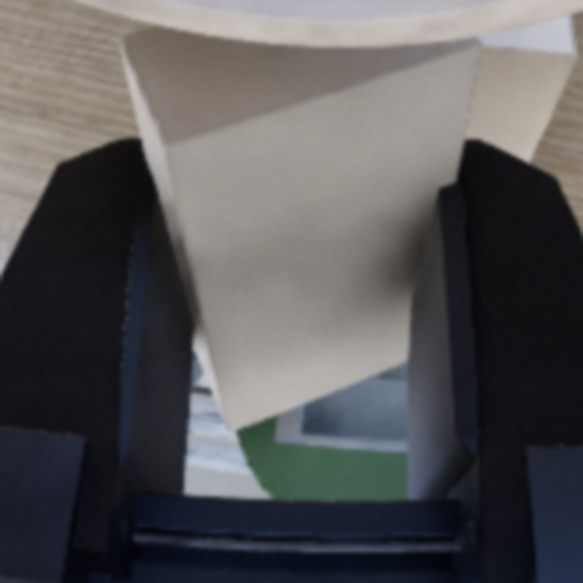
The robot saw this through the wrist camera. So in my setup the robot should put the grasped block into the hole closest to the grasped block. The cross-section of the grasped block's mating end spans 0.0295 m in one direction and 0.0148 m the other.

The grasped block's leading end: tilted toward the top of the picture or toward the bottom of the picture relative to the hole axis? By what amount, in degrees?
Down, 12°

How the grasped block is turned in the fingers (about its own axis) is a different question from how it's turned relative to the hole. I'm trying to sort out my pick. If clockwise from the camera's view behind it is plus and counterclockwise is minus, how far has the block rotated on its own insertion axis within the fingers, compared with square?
-25°

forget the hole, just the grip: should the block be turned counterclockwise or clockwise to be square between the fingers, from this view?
clockwise

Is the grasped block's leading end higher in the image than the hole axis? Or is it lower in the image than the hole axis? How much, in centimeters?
Lower, 0.03 cm

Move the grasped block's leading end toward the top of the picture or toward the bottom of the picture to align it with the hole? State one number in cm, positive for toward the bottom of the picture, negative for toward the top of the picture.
-0.03

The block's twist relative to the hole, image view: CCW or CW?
CCW

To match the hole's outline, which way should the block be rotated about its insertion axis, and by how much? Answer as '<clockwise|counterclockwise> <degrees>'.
clockwise 30

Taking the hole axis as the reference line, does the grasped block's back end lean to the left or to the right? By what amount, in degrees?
Right, 1°
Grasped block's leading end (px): [304, 354]
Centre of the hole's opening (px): [382, 398]
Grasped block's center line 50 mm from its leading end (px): [298, 117]
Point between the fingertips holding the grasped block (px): [309, 198]
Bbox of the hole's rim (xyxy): [295, 350, 466, 444]
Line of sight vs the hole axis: 12°
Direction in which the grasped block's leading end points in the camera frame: [0.06, 0.71, 0.70]

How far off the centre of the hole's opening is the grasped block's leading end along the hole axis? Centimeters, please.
Hard to tell when looking along the axis: roughly 2.30 to 3.90 cm. A side view would help.
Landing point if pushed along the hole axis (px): [310, 402]
